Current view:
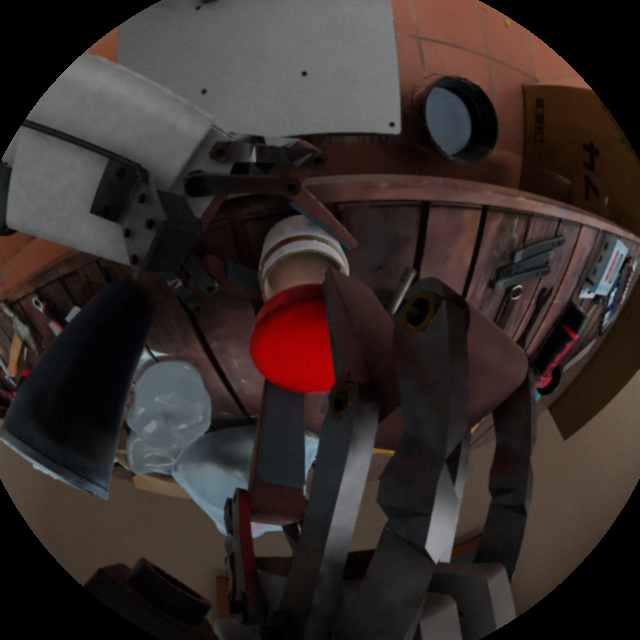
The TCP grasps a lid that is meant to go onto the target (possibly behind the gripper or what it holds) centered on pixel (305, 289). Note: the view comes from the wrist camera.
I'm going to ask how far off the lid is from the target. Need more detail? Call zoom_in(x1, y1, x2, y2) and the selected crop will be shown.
zoom_in(230, 230, 450, 450)
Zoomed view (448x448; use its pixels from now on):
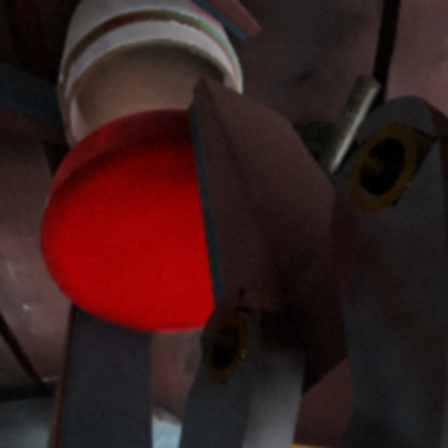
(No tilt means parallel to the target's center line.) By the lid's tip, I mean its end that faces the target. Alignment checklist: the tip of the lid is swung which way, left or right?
right
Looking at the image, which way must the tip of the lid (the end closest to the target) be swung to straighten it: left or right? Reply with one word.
left
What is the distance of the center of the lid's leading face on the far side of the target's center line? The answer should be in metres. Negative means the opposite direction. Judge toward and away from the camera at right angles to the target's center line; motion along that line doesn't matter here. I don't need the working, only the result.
0.0044
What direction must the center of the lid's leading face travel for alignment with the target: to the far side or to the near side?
Near side
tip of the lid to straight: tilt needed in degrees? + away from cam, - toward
-6°
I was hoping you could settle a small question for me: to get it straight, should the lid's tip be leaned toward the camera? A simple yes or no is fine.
Yes
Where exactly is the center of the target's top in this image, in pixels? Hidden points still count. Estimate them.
(154, 121)
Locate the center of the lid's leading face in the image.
(167, 216)
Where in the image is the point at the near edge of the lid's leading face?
(153, 108)
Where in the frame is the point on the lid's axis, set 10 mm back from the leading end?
(169, 244)
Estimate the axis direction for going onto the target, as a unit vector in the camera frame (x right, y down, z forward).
[-0.12, -0.64, 0.76]
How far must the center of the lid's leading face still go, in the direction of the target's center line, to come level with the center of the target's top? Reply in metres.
0.0342 m
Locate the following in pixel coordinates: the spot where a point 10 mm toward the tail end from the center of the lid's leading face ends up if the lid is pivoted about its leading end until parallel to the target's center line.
(172, 247)
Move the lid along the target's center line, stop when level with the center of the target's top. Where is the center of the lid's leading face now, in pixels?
(156, 134)
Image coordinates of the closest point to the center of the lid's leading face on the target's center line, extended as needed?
(165, 202)
